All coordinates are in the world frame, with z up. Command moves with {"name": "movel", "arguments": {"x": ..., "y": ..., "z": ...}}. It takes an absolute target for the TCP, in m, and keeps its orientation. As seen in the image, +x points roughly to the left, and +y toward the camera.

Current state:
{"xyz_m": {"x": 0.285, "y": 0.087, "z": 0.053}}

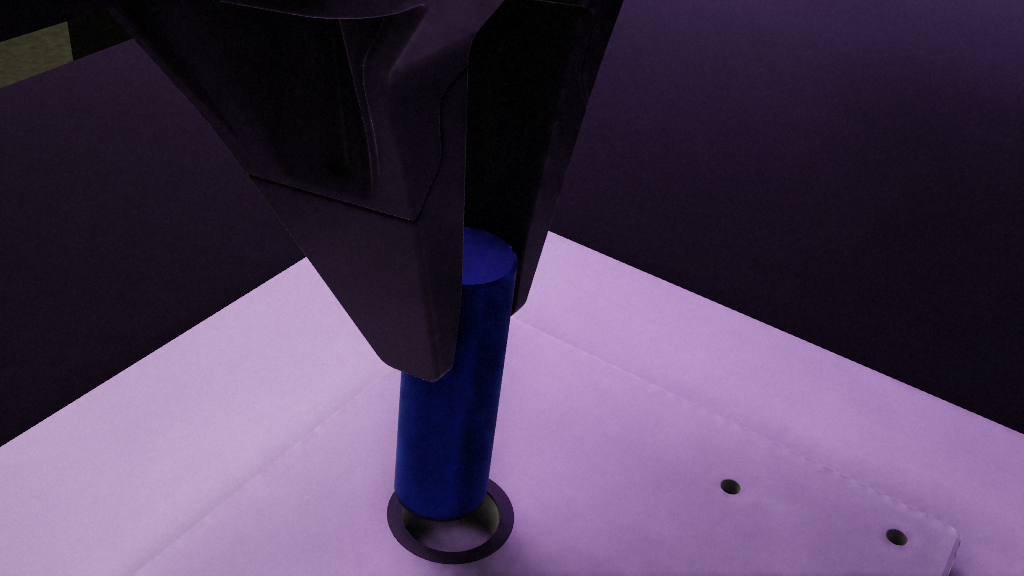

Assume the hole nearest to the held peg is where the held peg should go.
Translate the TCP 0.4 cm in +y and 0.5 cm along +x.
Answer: {"name": "movel", "arguments": {"x": 0.290, "y": 0.091, "z": 0.053}}
